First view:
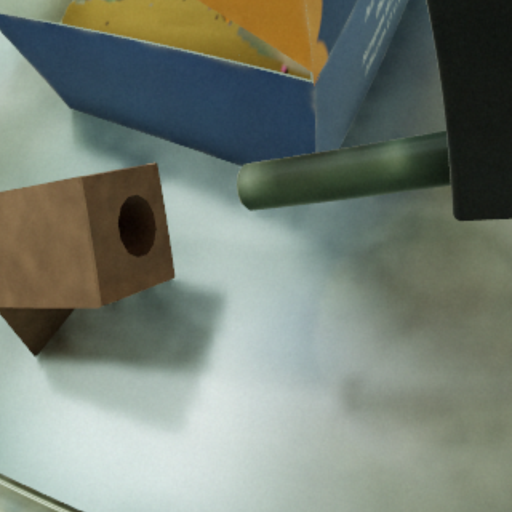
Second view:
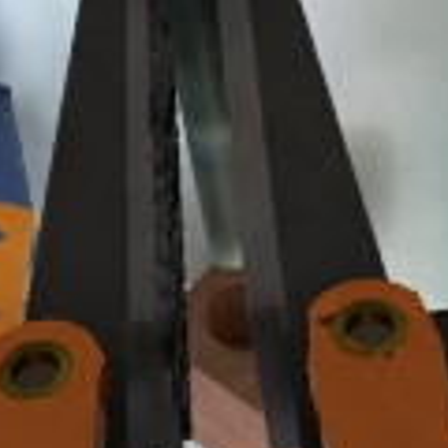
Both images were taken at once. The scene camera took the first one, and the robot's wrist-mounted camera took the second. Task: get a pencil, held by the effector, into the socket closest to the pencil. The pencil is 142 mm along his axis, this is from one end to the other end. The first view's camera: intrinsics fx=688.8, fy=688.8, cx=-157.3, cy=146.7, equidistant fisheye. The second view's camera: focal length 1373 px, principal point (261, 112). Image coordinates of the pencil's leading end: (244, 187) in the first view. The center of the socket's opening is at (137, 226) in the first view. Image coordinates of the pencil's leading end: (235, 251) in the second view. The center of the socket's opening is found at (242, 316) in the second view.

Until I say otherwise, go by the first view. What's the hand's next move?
Tilt the pencil's rear end 4° closer to the camera, pivoting on its leading end. Move the pencil 4.2 mm down in the image and 5.7 mm farther from the camera. Then slide it straight in.
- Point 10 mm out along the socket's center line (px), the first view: (176, 221)
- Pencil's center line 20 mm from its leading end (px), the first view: (349, 173)
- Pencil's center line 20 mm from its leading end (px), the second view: (220, 161)
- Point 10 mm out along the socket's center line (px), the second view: (238, 283)
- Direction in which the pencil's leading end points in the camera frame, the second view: [0.09, 0.69, 0.71]
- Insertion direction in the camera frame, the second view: [0.06, 0.64, 0.76]
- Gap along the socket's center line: 29.6 mm
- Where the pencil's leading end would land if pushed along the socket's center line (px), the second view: (249, 352)
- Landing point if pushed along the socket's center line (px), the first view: (118, 207)
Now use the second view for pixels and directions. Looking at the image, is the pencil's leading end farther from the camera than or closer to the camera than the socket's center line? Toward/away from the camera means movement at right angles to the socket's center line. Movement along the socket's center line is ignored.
Closer
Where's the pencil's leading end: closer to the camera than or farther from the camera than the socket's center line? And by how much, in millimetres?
7.1 mm closer
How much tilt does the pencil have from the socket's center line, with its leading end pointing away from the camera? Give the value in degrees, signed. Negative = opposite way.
-4
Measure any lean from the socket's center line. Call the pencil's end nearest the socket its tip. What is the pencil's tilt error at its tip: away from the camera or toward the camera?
The tip is off by 4° toward the camera.
